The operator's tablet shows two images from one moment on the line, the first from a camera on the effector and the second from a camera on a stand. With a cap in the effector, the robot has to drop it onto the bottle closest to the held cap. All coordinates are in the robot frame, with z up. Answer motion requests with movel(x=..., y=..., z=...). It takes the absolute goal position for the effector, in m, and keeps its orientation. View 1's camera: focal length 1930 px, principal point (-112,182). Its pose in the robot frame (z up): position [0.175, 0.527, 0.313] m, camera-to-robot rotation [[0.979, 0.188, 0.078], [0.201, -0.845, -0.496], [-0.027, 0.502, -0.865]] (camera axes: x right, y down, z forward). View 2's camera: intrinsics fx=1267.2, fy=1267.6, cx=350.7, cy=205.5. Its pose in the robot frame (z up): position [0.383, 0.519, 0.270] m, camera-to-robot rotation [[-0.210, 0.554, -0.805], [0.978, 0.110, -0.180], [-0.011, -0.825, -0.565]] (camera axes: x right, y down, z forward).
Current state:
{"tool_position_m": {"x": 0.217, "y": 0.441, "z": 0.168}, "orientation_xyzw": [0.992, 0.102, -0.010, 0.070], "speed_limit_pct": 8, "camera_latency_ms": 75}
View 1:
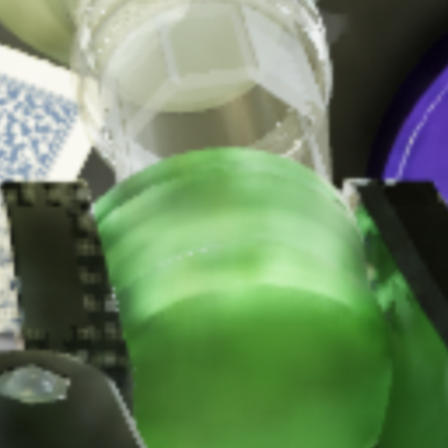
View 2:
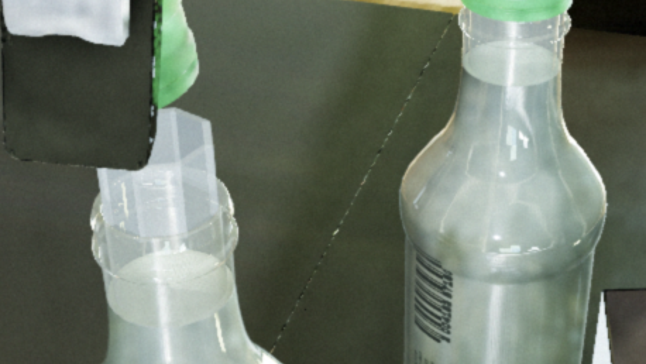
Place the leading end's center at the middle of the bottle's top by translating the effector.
movel(x=0.218, y=0.446, z=0.159)
